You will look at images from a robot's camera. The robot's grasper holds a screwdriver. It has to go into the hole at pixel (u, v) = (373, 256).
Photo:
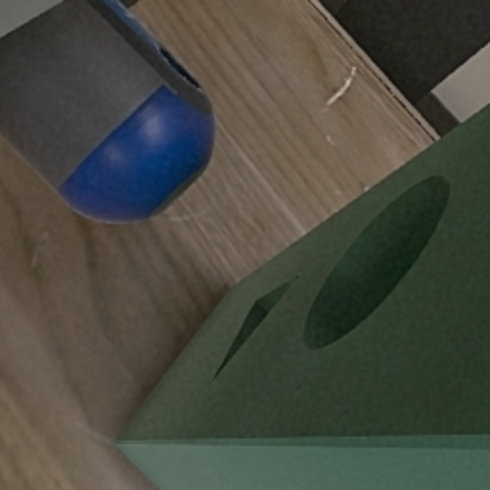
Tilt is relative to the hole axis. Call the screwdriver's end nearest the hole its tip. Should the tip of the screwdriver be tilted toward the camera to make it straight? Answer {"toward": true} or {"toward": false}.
{"toward": true}

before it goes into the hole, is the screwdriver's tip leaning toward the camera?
no

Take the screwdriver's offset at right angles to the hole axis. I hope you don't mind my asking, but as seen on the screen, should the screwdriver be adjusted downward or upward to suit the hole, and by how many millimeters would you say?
Upward, 13.9 mm

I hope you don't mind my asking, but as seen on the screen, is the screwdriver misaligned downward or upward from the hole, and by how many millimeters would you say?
Downward, 13.9 mm

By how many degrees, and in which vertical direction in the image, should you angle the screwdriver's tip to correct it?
3° up

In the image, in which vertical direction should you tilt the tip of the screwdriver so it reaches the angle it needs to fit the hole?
Up

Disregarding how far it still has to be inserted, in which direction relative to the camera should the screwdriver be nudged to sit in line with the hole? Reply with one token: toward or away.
toward

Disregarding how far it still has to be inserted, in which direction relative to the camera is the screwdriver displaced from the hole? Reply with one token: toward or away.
away

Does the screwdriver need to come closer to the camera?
Yes.
